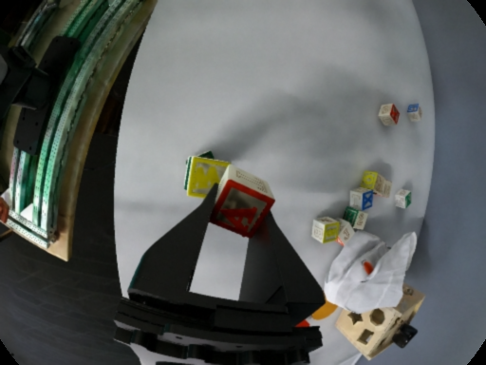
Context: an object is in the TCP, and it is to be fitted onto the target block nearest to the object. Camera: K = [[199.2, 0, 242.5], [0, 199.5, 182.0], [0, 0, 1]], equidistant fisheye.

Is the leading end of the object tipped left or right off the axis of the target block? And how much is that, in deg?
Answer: 13 degrees right

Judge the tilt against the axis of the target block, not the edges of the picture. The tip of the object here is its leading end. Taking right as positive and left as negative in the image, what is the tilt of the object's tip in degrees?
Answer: 13°

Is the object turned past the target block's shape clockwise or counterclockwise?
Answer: clockwise

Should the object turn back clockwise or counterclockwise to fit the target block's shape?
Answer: counterclockwise

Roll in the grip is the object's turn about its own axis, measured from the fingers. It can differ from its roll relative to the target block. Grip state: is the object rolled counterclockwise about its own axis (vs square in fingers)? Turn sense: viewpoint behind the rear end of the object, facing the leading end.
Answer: No

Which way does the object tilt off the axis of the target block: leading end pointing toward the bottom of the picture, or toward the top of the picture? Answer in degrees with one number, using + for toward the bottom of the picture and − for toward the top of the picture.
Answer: -12

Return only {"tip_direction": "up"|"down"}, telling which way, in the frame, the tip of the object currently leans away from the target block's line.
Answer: {"tip_direction": "up"}

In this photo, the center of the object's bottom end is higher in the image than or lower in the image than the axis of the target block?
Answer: Lower

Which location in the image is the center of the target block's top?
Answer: (209, 179)

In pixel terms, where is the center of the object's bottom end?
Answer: (239, 190)

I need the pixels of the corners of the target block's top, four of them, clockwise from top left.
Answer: (192, 156), (232, 162), (225, 201), (186, 196)

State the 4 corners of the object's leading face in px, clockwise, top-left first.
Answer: (229, 163), (268, 181), (248, 215), (211, 199)

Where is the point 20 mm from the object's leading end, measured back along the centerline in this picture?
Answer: (240, 203)

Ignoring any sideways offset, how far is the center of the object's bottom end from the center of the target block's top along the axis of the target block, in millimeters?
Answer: Can't tell exactly from nearly end-on: about 2 to 18 mm. A look from the side would help.

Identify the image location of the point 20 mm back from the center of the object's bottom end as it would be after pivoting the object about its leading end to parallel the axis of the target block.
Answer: (247, 196)

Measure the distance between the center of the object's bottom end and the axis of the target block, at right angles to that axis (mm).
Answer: 20.6
